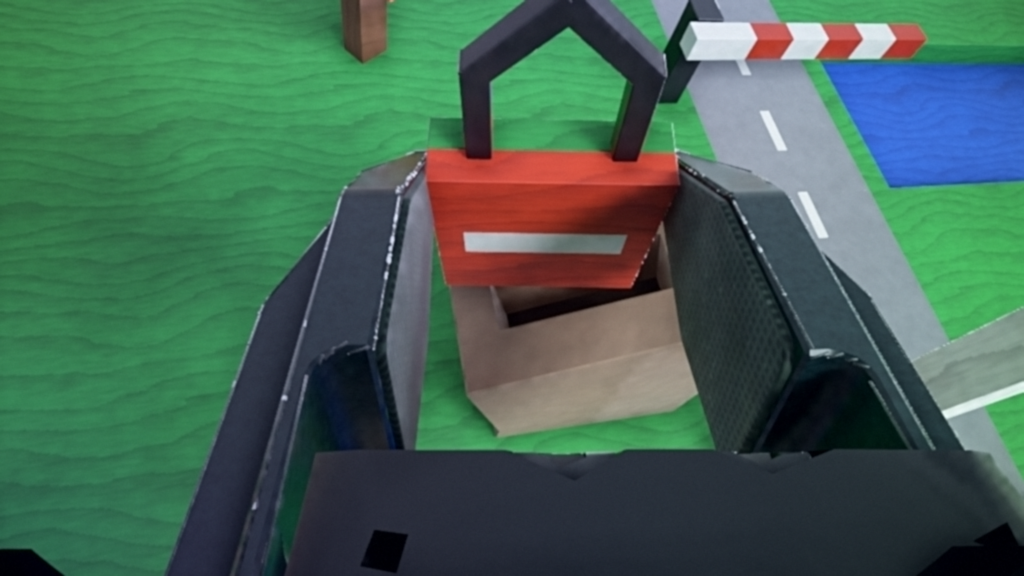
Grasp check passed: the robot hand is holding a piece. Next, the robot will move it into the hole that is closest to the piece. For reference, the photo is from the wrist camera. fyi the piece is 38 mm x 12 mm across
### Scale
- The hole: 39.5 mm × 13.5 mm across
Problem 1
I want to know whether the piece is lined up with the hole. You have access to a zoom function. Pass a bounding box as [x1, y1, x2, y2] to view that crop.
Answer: [360, 0, 810, 450]
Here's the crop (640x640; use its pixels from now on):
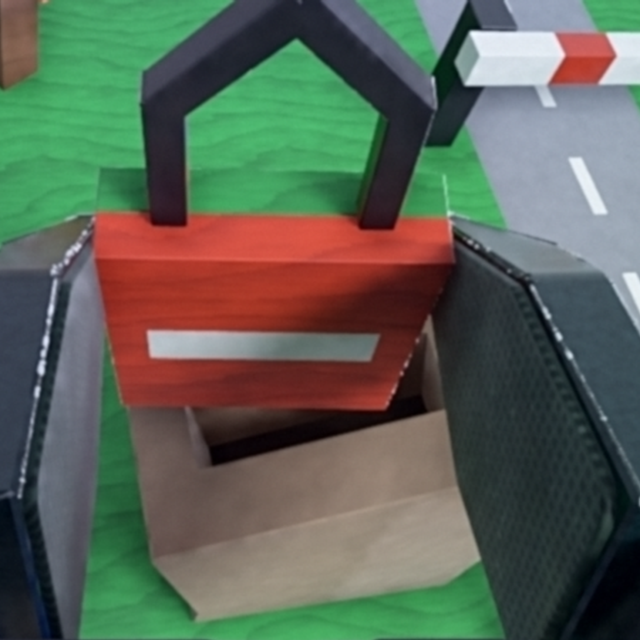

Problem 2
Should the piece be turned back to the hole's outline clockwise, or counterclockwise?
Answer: counterclockwise

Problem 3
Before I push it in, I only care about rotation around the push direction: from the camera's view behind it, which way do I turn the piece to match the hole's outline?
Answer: Counterclockwise

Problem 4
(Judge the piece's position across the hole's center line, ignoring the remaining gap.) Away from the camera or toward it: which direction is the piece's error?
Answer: Away from the camera.

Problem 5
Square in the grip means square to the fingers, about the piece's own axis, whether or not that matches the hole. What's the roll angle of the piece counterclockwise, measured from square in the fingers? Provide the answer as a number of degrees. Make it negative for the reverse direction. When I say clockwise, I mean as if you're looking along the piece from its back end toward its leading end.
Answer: -2

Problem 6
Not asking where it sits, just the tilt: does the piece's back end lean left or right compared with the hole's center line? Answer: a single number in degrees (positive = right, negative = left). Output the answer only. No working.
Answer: 10

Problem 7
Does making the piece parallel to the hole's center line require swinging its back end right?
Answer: no

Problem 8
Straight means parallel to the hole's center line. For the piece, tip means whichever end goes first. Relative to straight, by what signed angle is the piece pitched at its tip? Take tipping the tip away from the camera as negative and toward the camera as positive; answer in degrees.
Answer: -3°

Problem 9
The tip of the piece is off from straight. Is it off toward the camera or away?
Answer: away

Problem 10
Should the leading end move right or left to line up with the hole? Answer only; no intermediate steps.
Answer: right
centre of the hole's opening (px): [313, 400]
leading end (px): [253, 370]
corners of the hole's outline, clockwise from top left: [182, 393], [426, 331], [453, 407], [197, 470]
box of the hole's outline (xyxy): [182, 331, 453, 470]
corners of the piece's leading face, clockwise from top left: [125, 332], [380, 336], [385, 410], [121, 406]
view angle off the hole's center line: 26 degrees
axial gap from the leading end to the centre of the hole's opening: 9.5 mm
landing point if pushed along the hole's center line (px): [261, 398]
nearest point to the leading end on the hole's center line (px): [308, 372]
